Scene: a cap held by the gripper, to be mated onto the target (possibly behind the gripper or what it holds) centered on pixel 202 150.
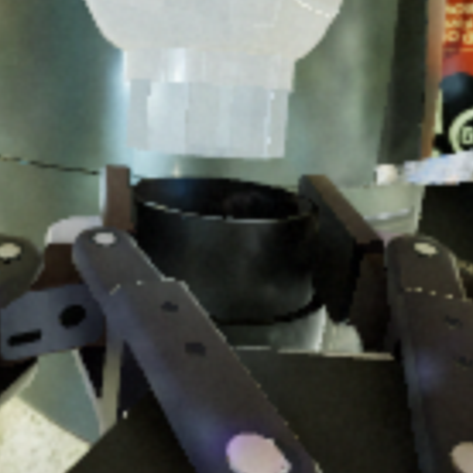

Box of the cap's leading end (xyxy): [127, 175, 318, 219]
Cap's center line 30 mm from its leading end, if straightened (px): (212, 311)
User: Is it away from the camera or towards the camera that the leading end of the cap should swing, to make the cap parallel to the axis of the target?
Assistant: Away
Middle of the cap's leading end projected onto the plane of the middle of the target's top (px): (223, 154)
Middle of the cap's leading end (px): (220, 194)
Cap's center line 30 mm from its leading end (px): (212, 308)
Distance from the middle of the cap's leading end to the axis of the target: 11 mm
